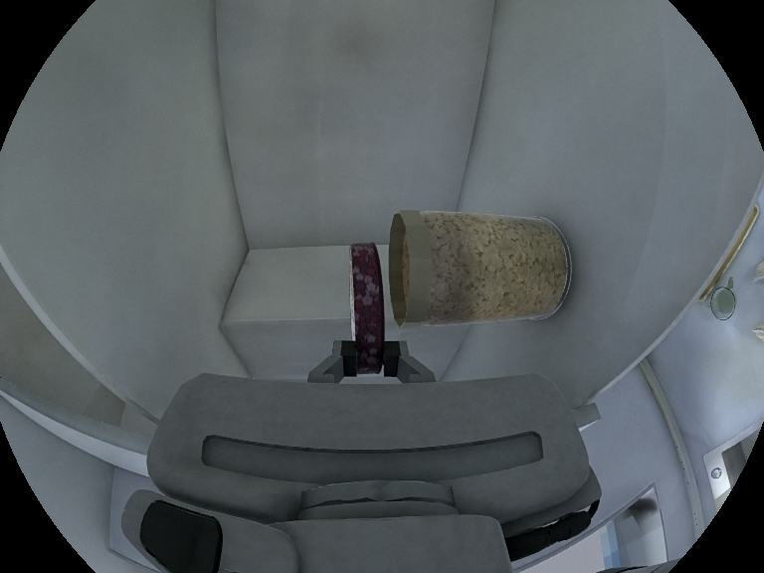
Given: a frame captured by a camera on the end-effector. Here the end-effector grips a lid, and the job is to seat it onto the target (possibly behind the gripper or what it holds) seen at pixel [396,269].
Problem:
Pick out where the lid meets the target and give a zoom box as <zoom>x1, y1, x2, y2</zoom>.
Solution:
<zoom>260, 170, 570, 480</zoom>
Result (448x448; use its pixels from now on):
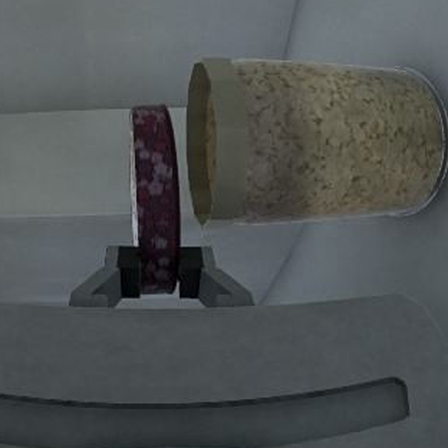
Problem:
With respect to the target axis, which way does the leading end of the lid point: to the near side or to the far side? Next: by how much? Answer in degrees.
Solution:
1° to the far side
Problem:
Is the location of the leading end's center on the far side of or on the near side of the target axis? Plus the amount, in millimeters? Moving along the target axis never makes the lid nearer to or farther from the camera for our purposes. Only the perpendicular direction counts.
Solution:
Hard to tell from this view: probably between 14.0 mm to the near side and 3.0 mm to the far side. I'd look again from closer, or from another side.
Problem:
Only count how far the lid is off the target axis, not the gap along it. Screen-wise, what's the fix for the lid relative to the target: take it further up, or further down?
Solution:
Take it further up on the screen.
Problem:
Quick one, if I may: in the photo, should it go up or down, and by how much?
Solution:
Up, 30.0 mm
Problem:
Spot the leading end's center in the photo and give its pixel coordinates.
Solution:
x=166, y=198
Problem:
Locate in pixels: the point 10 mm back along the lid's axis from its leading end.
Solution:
x=148, y=199
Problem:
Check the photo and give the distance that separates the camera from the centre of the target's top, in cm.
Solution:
22.3 cm
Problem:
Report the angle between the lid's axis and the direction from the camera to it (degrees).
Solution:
84
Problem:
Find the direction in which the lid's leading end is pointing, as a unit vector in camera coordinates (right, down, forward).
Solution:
[0.99, -0.03, 0.14]
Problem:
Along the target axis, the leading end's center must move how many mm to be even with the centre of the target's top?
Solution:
18.2 mm
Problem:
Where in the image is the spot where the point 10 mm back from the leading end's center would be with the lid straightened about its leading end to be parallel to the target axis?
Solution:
x=148, y=199
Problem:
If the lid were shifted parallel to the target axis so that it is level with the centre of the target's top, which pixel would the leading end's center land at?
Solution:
x=199, y=197
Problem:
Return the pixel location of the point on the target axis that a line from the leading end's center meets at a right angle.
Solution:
x=164, y=144
